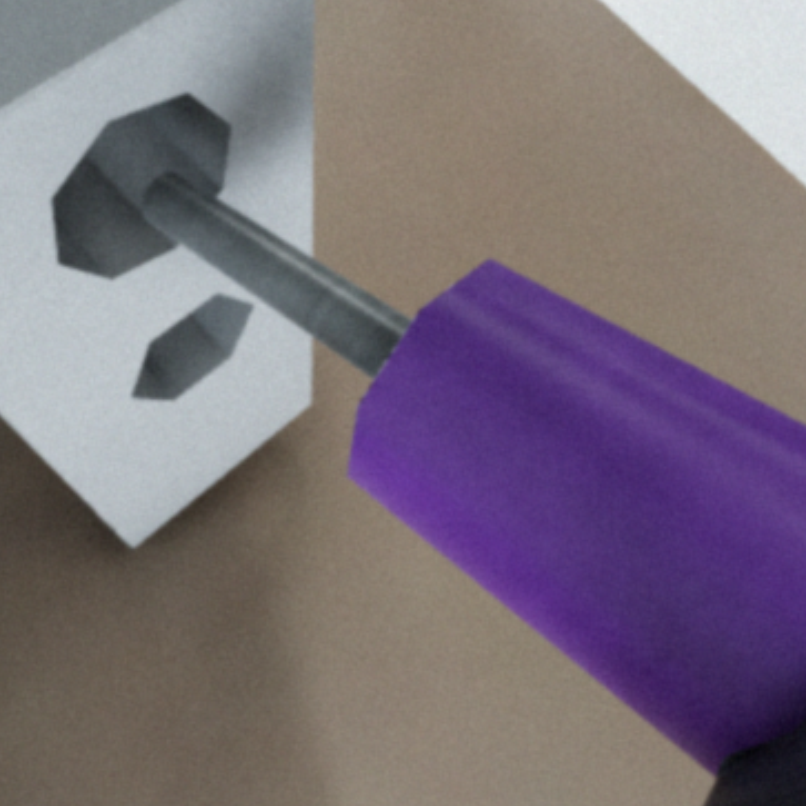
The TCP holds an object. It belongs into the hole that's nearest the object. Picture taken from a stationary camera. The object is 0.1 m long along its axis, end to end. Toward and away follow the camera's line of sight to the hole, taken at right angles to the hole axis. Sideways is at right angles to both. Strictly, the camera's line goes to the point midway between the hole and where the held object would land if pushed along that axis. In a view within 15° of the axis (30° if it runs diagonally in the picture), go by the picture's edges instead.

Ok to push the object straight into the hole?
No. Tilt the object's rear end 8° left and 8° away from the camera, pivoting on its leading end. Then guide it straight in.

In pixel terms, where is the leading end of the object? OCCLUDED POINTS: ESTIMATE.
x=159, y=195

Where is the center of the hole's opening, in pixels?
x=146, y=193

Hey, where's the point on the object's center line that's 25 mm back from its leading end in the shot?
x=330, y=308

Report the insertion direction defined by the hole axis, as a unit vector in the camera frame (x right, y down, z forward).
[-0.63, -0.65, 0.42]

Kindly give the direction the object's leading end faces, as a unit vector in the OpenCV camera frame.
[-0.67, -0.50, 0.55]

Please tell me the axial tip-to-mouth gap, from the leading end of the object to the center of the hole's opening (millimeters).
1.1 mm

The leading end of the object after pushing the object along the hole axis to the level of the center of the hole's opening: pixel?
x=153, y=189
